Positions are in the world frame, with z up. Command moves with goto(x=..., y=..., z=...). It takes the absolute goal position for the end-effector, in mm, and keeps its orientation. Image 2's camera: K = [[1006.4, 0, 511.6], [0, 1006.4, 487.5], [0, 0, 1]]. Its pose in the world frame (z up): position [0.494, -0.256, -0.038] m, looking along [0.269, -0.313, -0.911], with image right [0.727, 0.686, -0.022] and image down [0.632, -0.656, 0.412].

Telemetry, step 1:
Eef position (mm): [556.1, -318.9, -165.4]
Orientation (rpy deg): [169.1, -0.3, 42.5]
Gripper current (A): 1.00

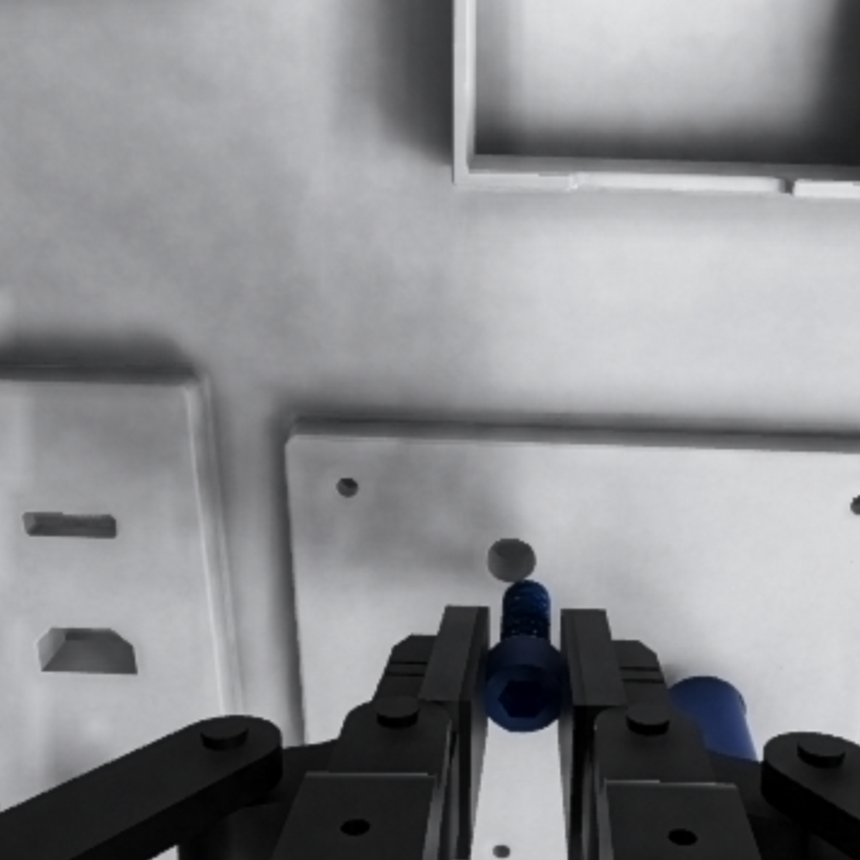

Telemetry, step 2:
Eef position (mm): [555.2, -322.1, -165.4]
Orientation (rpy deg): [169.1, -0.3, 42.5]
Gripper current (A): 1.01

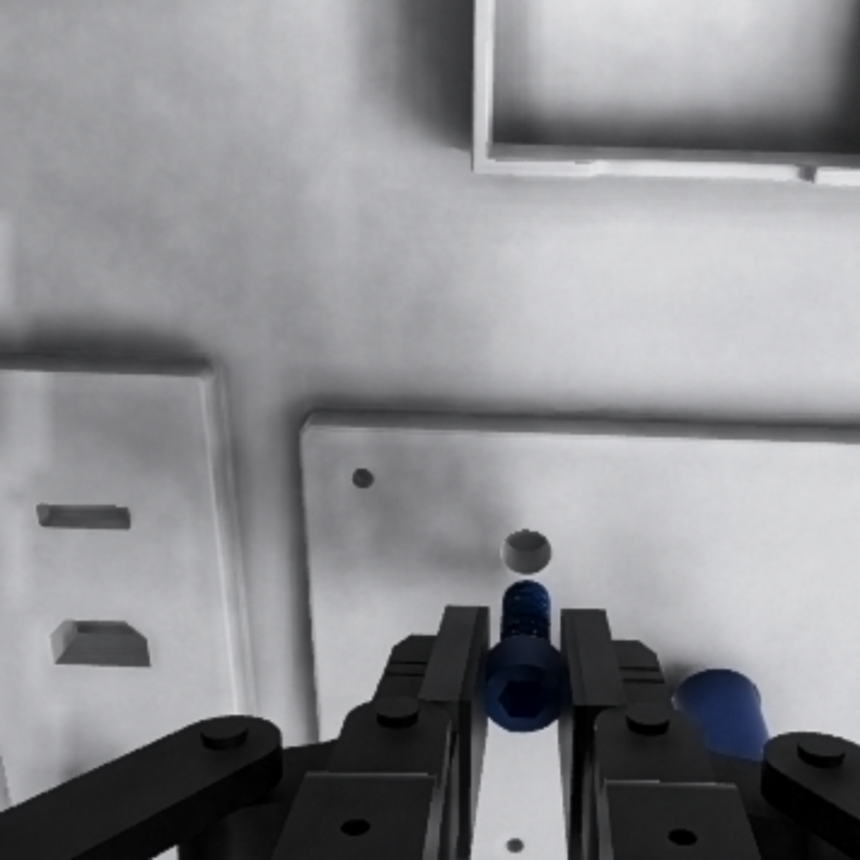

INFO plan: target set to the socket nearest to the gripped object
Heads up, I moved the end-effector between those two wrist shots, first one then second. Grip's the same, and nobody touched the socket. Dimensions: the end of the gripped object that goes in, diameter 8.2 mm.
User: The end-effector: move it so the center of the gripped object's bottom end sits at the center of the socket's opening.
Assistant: goto(x=552.1, y=-318.9, z=-174.4)

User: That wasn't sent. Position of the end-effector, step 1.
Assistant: [556.1, -318.9, -165.4]

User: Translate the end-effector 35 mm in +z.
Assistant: goto(x=555.2, y=-322.1, z=-130.4)

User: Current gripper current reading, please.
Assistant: 1.01 A
